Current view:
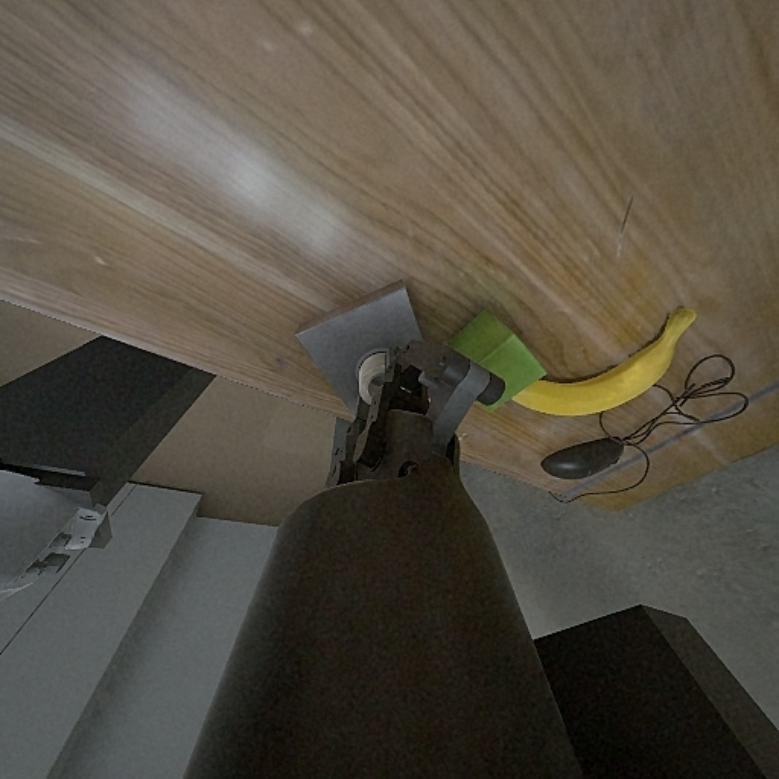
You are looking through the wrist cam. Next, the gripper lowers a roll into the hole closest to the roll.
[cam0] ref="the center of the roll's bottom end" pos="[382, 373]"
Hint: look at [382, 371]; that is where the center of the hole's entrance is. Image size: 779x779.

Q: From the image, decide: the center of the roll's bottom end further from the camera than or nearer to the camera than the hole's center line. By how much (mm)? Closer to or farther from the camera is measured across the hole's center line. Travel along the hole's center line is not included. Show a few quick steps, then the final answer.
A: Leading end at [382, 373], hole at [382, 371]
Gap along the axis ≈ 5.6 mm
Pushed straight in, it lands at [382, 370]
Its miss has a component of 1.8 px nearer to the camera
Scale that way ≈ 0.94 px/mm
Offset = 1.8 / 0.94 = 1.9 mm
Final answer: 1.9 mm nearer

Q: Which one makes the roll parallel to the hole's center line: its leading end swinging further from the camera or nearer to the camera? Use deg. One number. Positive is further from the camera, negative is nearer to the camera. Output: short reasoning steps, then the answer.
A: If it were straight, the roll would be seen about 35° from end-on
It's seen about 30° from end-on
Its back end leans 35 - 30 = 5° nearer to the camera, so its leading end points further from the camera
Final answer: -5

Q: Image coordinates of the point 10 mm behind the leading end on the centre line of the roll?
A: [383, 379]

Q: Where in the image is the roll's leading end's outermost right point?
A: [405, 370]
